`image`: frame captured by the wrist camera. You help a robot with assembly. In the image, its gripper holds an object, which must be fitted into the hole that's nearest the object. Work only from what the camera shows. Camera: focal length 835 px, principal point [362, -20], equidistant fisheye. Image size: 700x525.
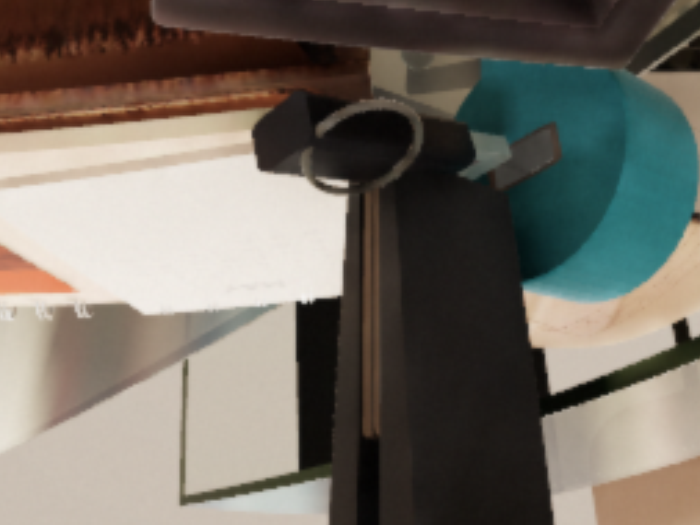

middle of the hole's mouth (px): [522, 159]
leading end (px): [484, 160]
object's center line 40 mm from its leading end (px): [316, 137]
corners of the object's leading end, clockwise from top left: [458, 163], [505, 135], [512, 157], [464, 184]
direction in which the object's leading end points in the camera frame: [0.73, 0.23, 0.64]
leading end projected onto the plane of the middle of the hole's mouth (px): [507, 169]

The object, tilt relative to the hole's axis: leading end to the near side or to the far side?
far side

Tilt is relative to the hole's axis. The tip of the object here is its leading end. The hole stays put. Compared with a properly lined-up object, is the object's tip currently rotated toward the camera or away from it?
The tip is rotated 9° away from the camera.

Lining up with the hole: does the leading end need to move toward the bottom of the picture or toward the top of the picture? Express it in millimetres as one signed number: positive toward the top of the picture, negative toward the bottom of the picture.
+2.8

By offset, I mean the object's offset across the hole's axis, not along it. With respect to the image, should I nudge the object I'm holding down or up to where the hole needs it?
up

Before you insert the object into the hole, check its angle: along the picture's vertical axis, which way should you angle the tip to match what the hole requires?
Down

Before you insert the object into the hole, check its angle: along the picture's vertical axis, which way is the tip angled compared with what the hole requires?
Up

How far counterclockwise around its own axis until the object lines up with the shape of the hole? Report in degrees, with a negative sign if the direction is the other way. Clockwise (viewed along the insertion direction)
-2

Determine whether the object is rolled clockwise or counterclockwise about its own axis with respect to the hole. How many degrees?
counterclockwise, 2 deg

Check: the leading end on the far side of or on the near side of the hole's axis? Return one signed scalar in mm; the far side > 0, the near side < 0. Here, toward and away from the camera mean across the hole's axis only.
+2.9

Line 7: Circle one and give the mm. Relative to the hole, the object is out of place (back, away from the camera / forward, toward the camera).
Back, away from the camera, 2.9 mm

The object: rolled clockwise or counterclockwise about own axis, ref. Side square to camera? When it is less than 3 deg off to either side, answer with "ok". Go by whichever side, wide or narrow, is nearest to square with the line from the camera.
counterclockwise
